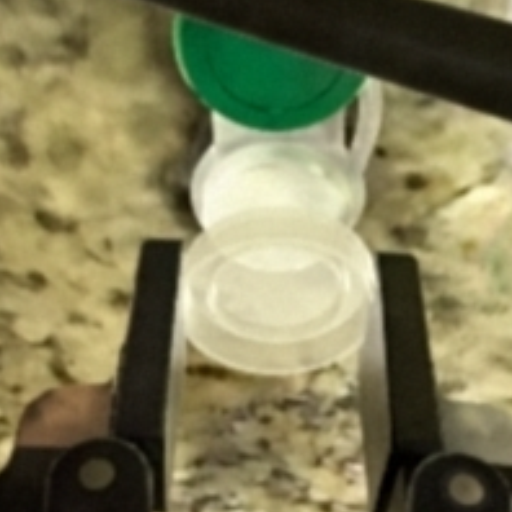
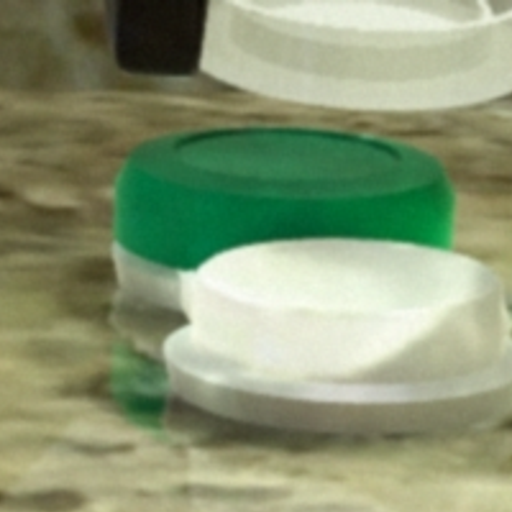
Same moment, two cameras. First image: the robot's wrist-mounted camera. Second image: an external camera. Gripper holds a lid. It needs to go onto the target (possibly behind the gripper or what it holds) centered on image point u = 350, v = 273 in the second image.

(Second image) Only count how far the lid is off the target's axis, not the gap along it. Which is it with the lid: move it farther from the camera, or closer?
Move it closer to the camera, 1.7 mm.
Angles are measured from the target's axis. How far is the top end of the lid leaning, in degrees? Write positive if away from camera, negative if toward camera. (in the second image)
-6°
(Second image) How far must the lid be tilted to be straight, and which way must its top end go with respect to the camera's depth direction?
6 degrees, top end away from the camera
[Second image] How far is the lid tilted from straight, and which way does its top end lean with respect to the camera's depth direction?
6 degrees, top end toward the camera
